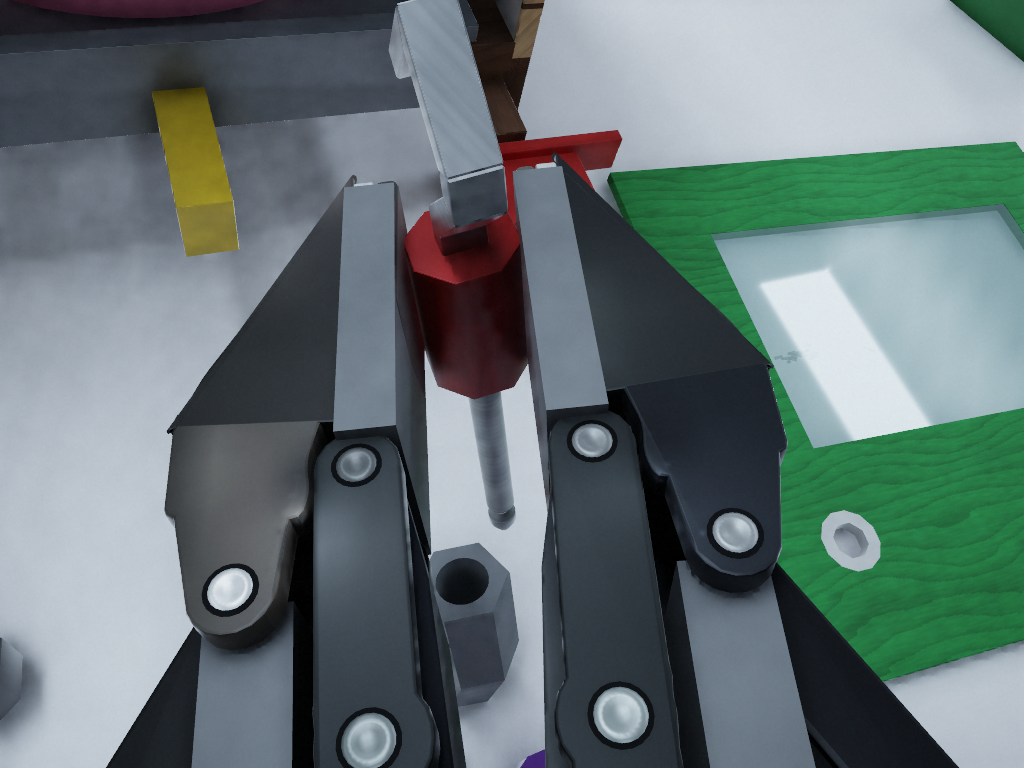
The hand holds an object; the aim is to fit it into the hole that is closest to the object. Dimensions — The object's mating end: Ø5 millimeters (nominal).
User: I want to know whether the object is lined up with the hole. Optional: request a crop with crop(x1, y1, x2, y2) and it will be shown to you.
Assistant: crop(390, 440, 620, 670)
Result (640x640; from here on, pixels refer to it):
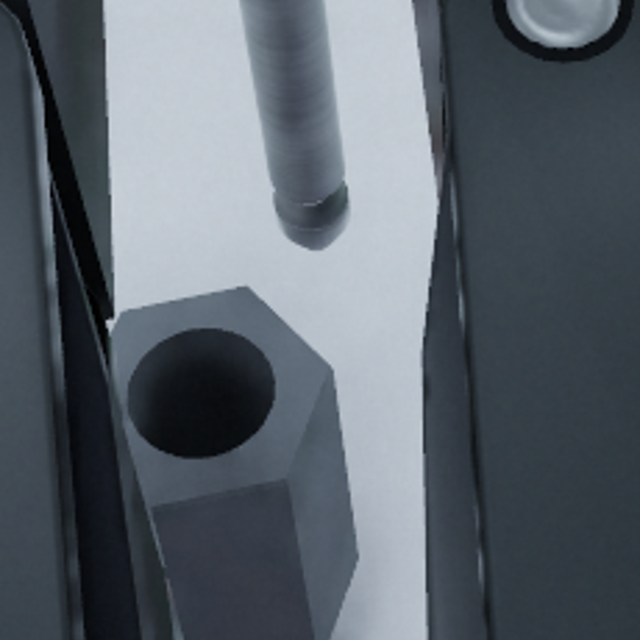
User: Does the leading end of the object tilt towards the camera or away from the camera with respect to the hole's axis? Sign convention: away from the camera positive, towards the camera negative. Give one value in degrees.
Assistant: 7
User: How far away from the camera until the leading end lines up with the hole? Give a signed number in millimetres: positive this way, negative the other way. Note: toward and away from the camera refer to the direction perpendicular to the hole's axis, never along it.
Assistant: -3
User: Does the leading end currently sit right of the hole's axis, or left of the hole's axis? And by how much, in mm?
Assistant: 10 mm right
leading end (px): [317, 238]
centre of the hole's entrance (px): [200, 392]
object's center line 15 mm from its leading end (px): [300, 124]
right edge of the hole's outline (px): [274, 378]
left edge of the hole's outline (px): [126, 405]
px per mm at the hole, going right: 14.4
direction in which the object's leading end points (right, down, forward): [0.06, 0.61, 0.79]
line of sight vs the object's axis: 29°
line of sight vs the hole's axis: 32°
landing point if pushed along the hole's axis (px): [329, 328]
